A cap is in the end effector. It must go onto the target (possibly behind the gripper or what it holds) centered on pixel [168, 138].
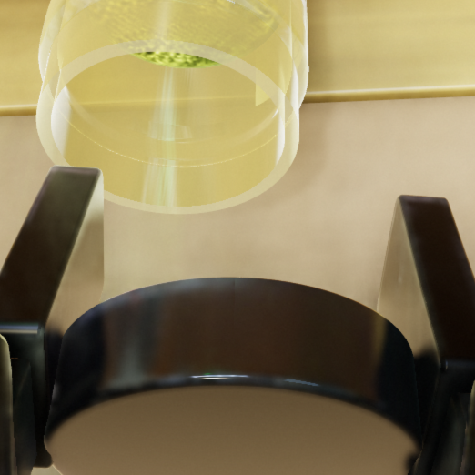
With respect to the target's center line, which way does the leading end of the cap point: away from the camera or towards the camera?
Away

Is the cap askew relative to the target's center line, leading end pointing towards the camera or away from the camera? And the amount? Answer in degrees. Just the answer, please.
Away, 2 degrees

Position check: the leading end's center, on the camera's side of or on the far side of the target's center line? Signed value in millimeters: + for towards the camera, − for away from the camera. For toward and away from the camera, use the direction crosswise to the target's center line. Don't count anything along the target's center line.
-2.8

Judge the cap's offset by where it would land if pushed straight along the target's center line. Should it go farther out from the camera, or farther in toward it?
Farther in toward the camera, 2.8 mm.

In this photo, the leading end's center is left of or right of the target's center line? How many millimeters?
Right, 10.9 mm

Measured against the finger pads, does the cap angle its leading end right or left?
Left

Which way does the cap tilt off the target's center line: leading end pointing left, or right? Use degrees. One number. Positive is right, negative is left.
0

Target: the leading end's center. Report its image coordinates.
(235, 370)

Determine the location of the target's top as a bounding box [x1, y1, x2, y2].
[38, 38, 299, 214]

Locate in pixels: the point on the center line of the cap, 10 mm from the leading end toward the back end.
(233, 447)

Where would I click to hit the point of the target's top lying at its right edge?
(299, 146)

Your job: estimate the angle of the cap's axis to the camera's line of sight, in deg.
64 degrees

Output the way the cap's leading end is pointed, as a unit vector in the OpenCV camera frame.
[0.02, -0.80, 0.61]

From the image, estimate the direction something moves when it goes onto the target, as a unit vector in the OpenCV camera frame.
[0.02, -0.81, 0.58]

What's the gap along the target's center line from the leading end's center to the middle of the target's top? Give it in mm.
35.2 mm

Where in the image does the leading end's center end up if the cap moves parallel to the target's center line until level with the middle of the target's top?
(241, 155)
